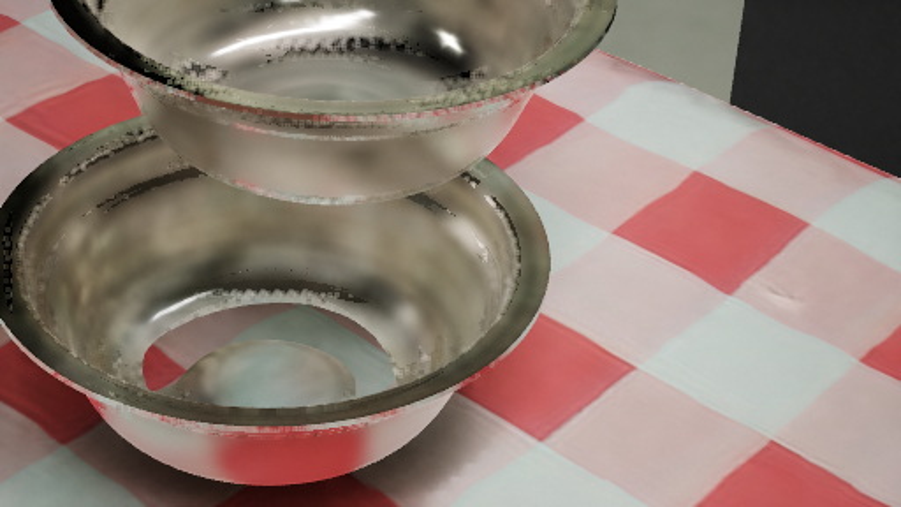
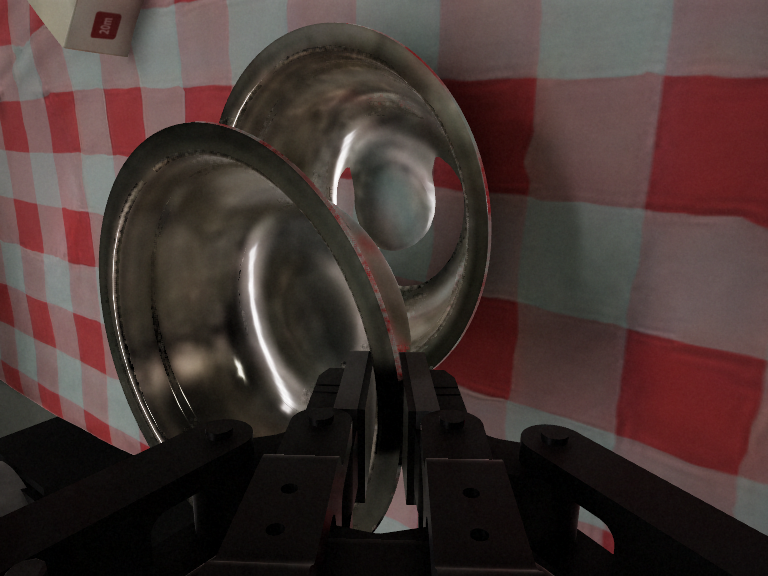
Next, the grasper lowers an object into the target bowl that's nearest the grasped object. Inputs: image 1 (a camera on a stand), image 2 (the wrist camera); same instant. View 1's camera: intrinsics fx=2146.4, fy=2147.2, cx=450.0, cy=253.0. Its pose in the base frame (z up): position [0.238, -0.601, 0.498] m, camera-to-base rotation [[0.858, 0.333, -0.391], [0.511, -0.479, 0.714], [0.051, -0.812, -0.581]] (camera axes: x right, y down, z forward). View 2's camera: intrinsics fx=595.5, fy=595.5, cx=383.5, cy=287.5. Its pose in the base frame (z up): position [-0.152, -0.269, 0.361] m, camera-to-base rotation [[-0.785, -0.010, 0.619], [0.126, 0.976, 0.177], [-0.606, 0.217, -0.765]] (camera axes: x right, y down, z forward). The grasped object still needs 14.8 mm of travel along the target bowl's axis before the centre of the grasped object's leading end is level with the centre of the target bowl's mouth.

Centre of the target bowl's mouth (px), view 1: [266, 245]
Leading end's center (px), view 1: [328, 125]
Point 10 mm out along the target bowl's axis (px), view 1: [267, 211]
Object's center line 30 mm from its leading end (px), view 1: [331, 18]
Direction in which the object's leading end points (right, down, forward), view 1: [-0.06, 0.82, 0.58]
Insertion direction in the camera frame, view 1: [-0.05, 0.81, 0.58]
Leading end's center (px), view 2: [321, 317]
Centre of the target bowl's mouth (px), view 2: [326, 218]
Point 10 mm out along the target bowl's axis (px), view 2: [307, 222]
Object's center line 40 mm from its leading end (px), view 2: [229, 352]
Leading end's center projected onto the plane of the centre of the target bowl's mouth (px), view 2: [348, 307]
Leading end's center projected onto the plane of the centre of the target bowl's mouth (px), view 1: [327, 175]
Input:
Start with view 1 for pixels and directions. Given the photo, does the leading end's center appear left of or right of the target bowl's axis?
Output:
Right
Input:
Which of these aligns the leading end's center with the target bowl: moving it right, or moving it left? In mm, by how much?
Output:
Left, 14.4 mm
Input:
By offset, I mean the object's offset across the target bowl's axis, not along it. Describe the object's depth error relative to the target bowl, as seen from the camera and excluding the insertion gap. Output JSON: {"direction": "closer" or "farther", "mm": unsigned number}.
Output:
{"direction": "farther", "mm": 30.4}
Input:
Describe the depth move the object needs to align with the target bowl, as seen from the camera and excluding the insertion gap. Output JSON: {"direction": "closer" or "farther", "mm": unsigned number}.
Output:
{"direction": "closer", "mm": 30.4}
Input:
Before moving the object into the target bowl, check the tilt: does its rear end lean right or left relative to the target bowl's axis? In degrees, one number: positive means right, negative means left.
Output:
1
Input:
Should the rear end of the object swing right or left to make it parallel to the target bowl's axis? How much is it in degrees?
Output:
Left, 1 degree
